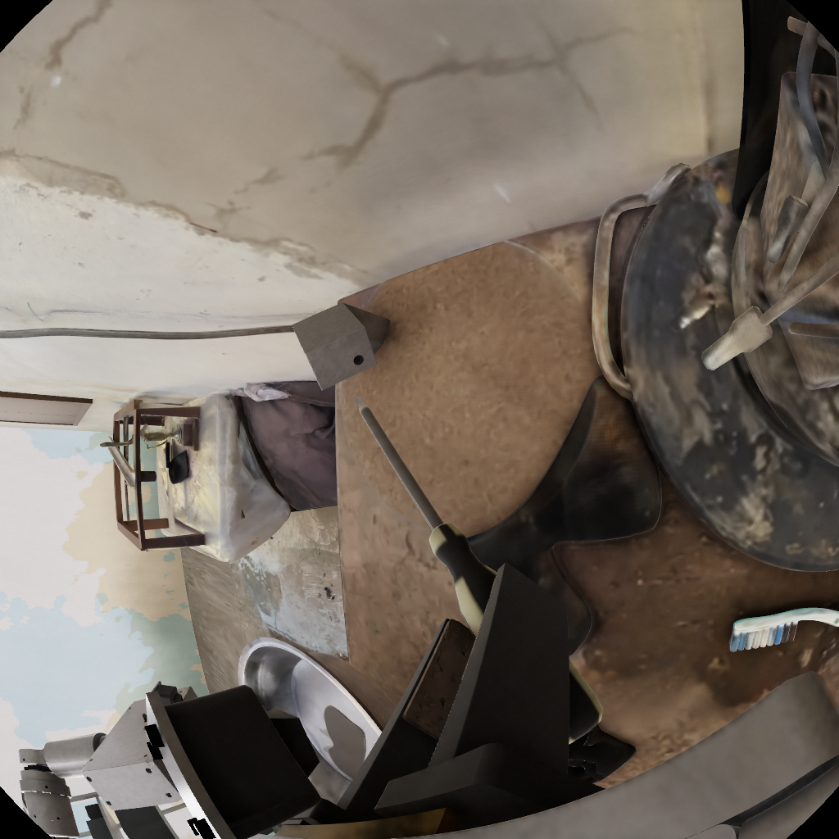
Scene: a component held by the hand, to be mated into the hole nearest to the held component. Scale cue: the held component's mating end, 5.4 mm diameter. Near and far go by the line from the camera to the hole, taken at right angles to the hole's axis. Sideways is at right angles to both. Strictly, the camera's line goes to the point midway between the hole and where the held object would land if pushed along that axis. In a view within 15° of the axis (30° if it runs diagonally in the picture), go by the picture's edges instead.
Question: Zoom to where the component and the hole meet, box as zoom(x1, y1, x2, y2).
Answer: zoom(300, 330, 400, 430)
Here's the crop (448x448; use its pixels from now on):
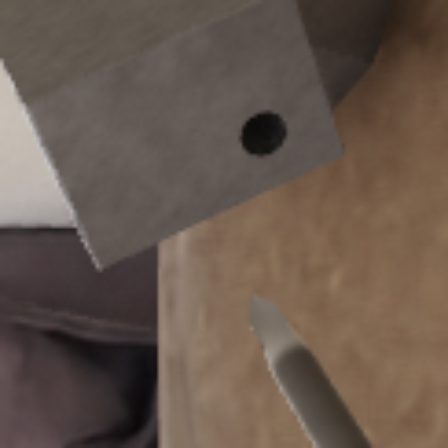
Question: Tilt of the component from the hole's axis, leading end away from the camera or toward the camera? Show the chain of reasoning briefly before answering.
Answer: Leading end at (253, 299)
20 mm back along its center line: (314, 398)
If it were straight, that would be at (311, 391)
The difference has a component of 7.1 px away from the camera
At about 6.88 px/mm, that's 7.1 / 6.88 = 1.0 mm
Its back end leans asin(1.0 / 20) = 3° that way, so its leading end points toward the camera
Final answer: Toward
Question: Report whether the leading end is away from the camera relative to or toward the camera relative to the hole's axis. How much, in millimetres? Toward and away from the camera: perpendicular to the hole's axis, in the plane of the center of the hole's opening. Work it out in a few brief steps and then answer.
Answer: Leading end at (253, 299), hole at (263, 134)
Gap along the axis ≈ 27.0 mm
Pushed straight in, it lands at (189, 195)
Its miss has a component of 8.7 px away from the camera
Scale that way ≈ 6.38 px/mm
Offset = 8.7 / 6.38 = 1.4 mm
Final answer: Away, 1.4 mm
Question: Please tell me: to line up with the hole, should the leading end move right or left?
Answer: Right
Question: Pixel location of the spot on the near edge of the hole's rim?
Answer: (252, 116)
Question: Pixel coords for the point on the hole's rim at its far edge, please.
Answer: (275, 151)
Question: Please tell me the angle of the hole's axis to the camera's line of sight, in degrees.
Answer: 32°
